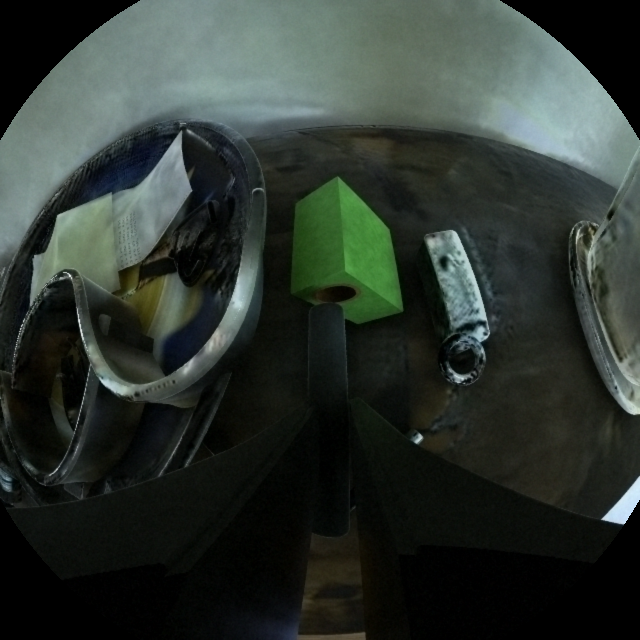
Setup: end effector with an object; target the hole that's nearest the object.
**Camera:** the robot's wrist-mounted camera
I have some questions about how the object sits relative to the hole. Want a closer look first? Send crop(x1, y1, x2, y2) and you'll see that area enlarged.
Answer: crop(230, 280, 440, 490)
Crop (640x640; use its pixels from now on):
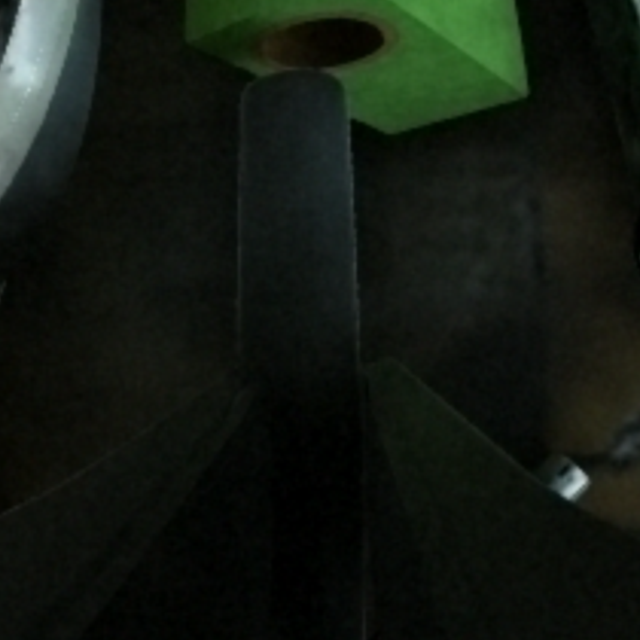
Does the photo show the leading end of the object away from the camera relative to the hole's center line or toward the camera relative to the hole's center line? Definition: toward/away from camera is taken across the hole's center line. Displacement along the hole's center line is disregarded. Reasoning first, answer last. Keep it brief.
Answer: Leading end at [293, 82], hole at [323, 45]
Gap along the axis ≈ 5.8 mm
Pushed straight in, it lands at [292, 33]
Its miss has a component of 12.9 px toward the camera
Scale that way ≈ 4.08 px/mm
Offset = 12.9 / 4.08 = 3.2 mm
Final answer: Toward
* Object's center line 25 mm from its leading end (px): [297, 324]
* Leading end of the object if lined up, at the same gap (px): [325, 93]
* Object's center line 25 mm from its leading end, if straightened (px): [298, 323]
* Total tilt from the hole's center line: 0°
